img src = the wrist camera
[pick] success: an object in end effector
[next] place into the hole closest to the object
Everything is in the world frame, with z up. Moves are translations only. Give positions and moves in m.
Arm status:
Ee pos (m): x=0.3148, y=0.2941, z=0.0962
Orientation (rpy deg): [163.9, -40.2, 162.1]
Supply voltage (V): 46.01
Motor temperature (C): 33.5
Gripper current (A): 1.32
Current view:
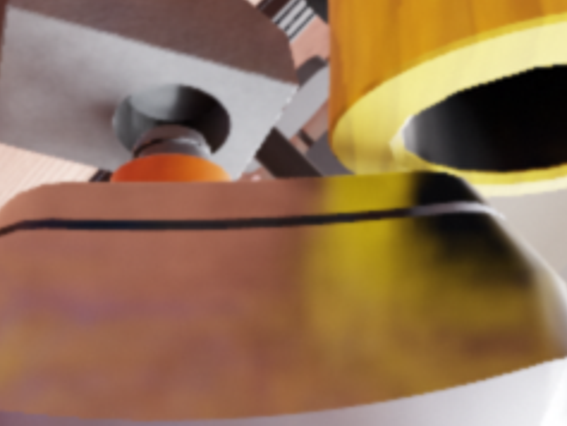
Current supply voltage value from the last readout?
46.01 V
